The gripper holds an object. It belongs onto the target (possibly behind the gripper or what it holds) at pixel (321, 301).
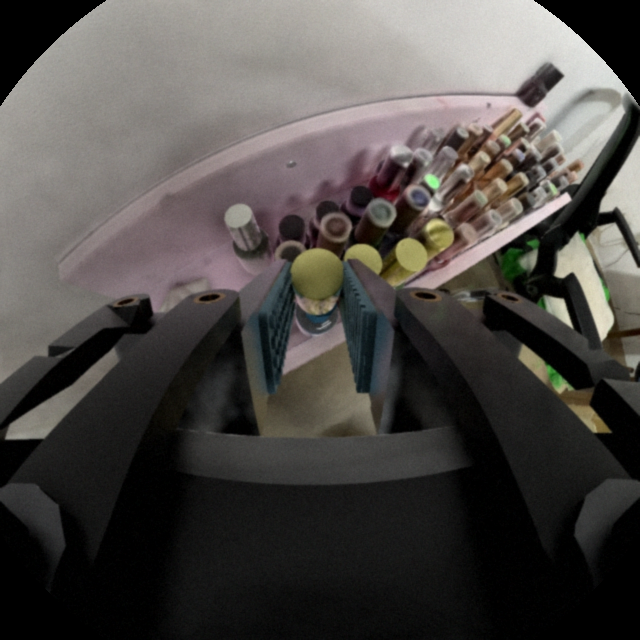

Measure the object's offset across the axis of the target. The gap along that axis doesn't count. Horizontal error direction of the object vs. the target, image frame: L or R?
L
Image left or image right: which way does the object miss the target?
Image left
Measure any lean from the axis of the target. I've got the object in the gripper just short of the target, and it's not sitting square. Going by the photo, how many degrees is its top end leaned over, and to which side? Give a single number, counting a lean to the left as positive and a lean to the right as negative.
3°
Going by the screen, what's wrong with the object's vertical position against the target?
It's high
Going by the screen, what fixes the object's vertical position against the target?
Bring it lower
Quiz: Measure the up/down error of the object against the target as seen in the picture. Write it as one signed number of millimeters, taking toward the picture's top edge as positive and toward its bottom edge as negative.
+3.4 mm
